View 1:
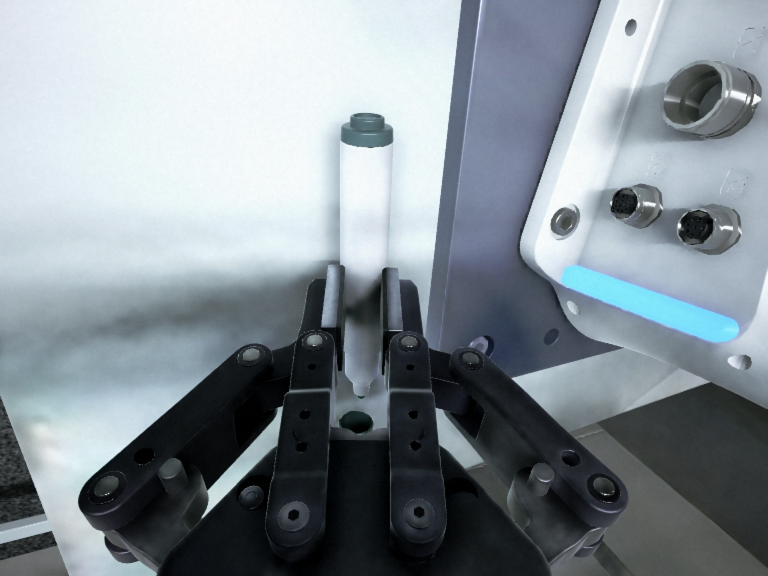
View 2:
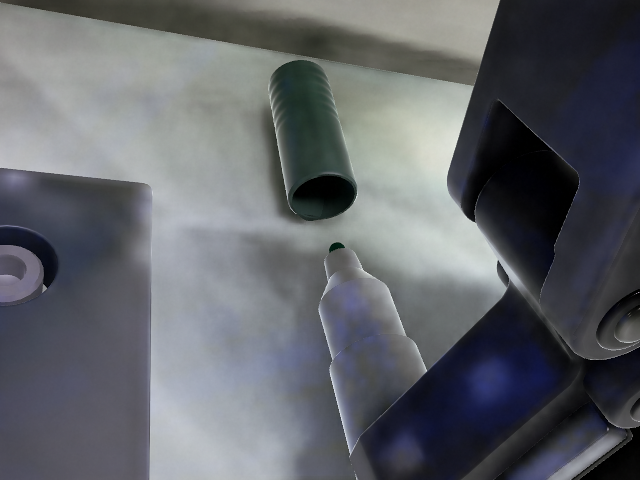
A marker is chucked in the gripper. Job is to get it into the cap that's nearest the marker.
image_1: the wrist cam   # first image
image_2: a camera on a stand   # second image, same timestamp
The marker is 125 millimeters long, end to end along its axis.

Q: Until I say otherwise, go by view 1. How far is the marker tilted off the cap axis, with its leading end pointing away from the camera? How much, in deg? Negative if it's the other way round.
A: 6
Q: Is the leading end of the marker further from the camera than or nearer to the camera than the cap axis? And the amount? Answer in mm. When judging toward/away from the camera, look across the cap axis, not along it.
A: Nearer, 2.4 mm
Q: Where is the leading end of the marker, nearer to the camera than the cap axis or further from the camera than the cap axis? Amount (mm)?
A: Nearer, 2.4 mm
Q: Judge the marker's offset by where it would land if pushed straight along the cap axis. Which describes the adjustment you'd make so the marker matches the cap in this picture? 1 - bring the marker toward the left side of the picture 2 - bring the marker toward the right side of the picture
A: 1
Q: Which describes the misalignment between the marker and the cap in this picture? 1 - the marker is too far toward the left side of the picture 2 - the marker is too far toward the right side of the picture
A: 2
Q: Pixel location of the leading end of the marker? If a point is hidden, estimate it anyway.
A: (361, 397)
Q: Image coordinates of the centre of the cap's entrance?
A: (356, 422)
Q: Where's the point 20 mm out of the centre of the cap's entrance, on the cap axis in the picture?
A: (356, 388)
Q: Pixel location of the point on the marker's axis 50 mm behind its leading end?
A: (363, 307)
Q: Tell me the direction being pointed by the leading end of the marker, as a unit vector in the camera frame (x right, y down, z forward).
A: [-0.04, 0.85, 0.52]
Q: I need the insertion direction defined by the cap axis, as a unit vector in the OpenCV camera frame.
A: [-0.03, 0.90, 0.43]
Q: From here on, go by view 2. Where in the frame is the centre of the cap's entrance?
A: (323, 197)
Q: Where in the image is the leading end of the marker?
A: (335, 244)
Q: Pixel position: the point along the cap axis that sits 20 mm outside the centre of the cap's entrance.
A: (338, 265)
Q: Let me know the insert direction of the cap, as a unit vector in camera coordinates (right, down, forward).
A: [-0.16, -0.78, 0.60]
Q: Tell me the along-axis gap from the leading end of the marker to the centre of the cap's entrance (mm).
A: 16.8 mm
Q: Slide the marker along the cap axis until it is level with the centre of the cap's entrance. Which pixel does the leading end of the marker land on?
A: (322, 188)
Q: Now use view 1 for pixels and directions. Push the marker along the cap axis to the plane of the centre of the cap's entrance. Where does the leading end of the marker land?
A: (360, 425)
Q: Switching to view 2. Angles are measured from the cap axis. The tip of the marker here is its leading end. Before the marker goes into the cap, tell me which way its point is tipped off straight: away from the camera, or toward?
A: Away
